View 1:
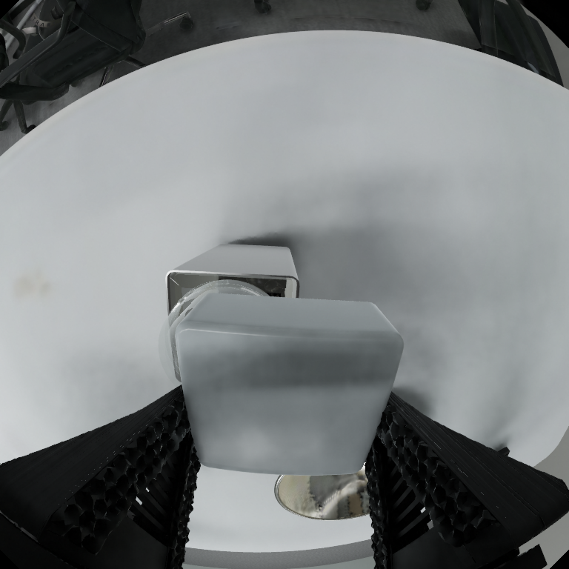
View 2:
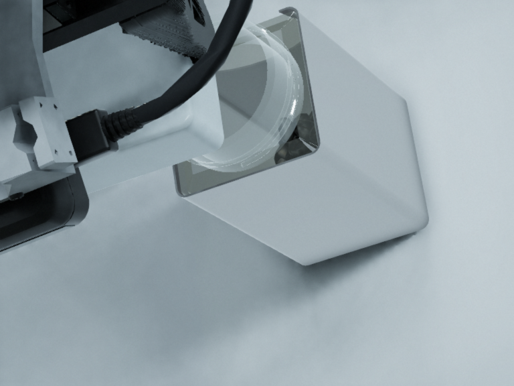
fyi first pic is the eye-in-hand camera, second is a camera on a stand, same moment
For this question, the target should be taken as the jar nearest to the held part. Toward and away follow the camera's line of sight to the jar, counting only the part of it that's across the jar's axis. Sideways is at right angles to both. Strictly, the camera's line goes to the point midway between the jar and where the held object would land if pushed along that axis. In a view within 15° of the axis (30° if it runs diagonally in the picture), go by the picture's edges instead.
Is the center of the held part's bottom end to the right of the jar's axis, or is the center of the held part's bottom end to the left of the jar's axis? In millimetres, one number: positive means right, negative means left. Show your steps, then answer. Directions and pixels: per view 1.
Leading end at (285,374), jar at (220,360)
Gap along the axis ≈ 5.3 mm
Pushed straight on, it lands at (285,366)
Its miss has a component of 64.9 px right
Scale that way ≈ 2.65 px/mm
Offset = 64.9 / 2.65 = 24.5 mm
=> 24.5
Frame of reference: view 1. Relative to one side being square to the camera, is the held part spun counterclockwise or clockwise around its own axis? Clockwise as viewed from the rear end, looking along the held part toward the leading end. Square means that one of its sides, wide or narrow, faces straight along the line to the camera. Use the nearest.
clockwise
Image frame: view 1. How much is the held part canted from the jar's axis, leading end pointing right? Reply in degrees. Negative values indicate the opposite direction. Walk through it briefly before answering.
Leading end at (285,374)
20 mm back along its center line: (285,412)
If it were straight, that would be at (287,411)
The difference has a component of 1.6 px left
At about 3.32 px/mm, that's 1.6 / 3.32 = 0.5 mm
Its rear end leans asin(0.5 / 20) = 1° that way, so its leading end points right
=> 1
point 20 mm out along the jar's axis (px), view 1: (209,392)
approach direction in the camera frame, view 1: [-0.02, -0.26, 0.97]
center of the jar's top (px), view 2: (209,82)
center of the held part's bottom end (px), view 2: (141,97)
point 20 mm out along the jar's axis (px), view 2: (181,63)
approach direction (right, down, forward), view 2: [0.46, 0.28, 0.84]
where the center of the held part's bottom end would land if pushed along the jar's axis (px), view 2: (149,102)
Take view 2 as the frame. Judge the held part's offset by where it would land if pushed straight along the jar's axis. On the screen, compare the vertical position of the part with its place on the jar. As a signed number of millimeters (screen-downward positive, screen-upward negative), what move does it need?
-17.4 mm
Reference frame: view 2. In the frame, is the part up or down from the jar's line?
It's down from the line in the frame.
